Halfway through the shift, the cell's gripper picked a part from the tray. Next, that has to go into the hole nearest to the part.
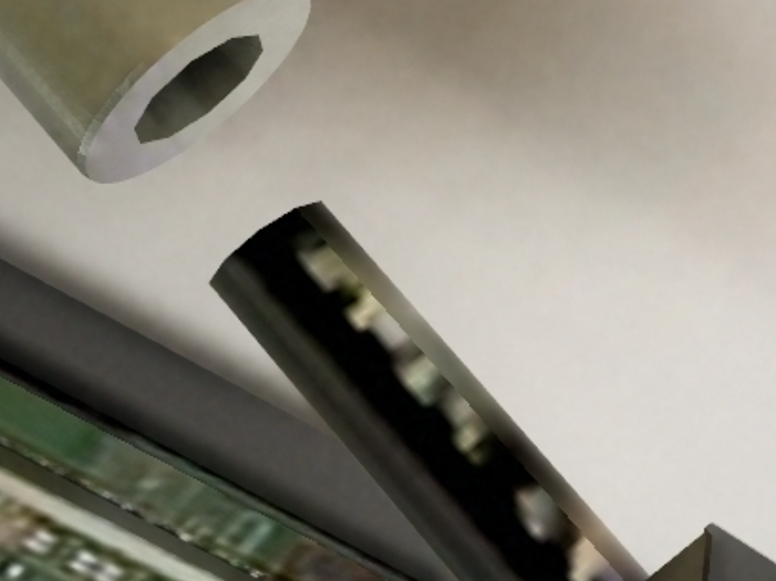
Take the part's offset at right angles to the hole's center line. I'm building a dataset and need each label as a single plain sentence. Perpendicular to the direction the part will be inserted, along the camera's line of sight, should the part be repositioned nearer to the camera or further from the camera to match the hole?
It should be repositioned nearer to the camera.
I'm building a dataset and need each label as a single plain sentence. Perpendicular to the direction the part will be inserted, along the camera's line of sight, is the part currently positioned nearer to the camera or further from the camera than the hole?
It is positioned further from the camera.
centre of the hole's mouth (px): (201, 87)
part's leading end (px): (266, 242)
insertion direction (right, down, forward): [-0.66, -0.75, 0.10]
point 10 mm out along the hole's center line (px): (293, 192)
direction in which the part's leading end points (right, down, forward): [-0.66, -0.75, 0.09]
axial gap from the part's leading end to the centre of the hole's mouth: 11 mm
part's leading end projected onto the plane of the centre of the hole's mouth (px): (168, 129)
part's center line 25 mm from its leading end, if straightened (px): (498, 510)
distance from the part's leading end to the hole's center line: 4 mm
